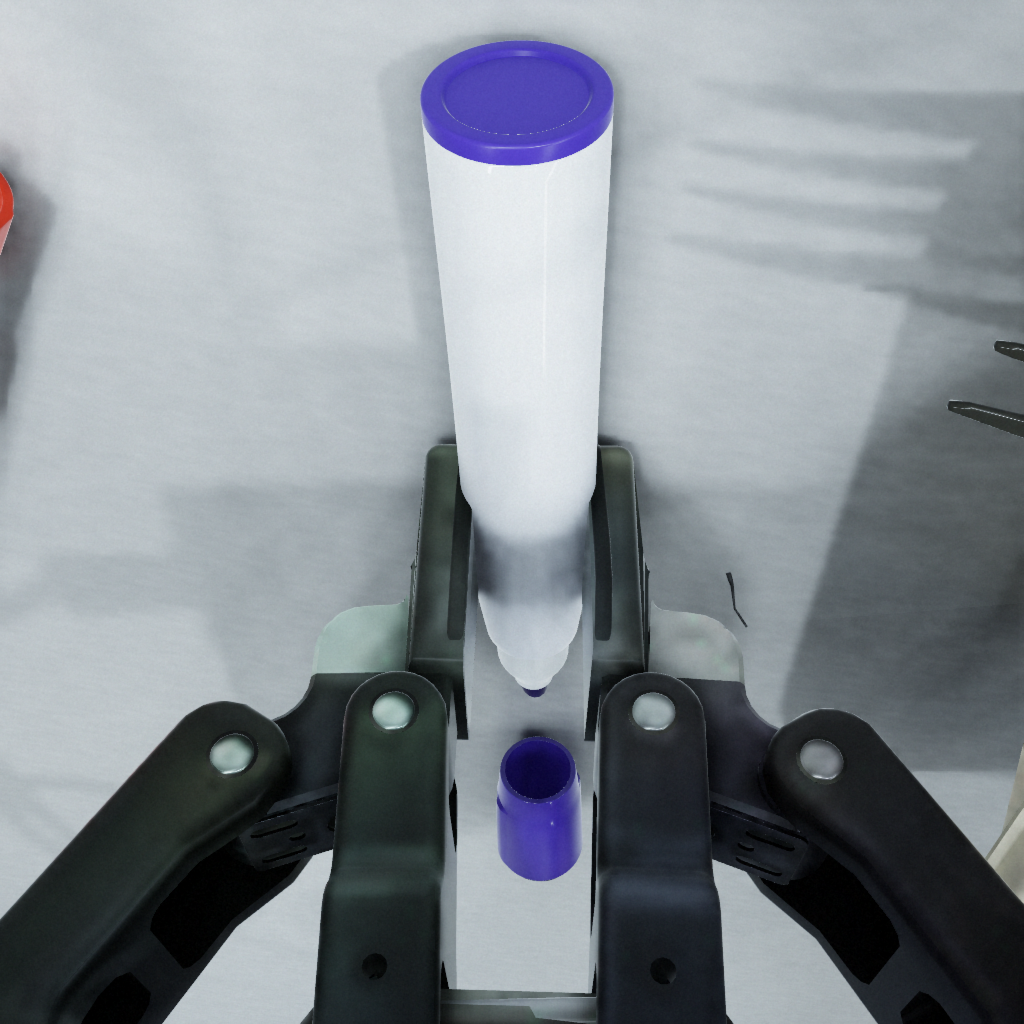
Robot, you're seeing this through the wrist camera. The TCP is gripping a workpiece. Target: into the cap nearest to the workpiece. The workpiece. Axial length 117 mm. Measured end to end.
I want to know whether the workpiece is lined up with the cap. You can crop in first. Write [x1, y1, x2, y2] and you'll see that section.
[420, 540, 710, 830]
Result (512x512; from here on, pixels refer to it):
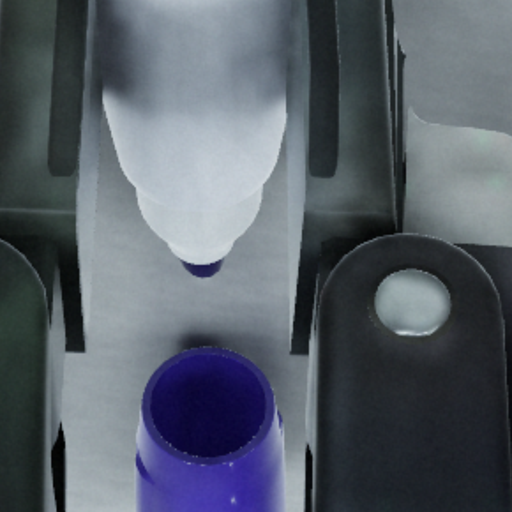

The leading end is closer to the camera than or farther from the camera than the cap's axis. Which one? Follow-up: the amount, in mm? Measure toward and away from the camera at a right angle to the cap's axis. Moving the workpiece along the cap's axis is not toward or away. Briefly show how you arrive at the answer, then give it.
Leading end at (205, 266), cap at (208, 404)
Gap along the axis ≈ 21.9 mm
Pushed straight in, it lands at (209, 378)
Its miss has a component of 26.0 px farther from the camera
Scale that way ≈ 8.17 px/mm
Offset = 26.0 / 8.17 = 3.2 mm
Answer: farther, 3.2 mm

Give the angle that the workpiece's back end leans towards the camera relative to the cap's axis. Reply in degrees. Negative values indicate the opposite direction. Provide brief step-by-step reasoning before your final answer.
Leading end at (205, 266)
30 mm back along its center line: (201, 100)
If it were straight, that would be at (199, 80)
The difference has a component of 19.8 px closer to the camera
At about 8.77 px/mm, that's 19.8 / 8.77 = 2.3 mm
Its back end leans asin(2.3 / 30) = 4° that way, so its leading end points farther from the camera
Answer: 4

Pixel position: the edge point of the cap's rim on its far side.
(206, 353)

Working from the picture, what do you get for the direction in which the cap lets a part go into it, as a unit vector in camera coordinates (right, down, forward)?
[0.03, 0.68, 0.74]

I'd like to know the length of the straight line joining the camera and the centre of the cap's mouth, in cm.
22.0 cm

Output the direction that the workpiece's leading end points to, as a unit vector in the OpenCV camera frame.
[0.03, 0.62, 0.79]

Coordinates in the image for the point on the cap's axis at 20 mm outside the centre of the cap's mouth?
(204, 304)

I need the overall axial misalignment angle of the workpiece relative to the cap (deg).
4°
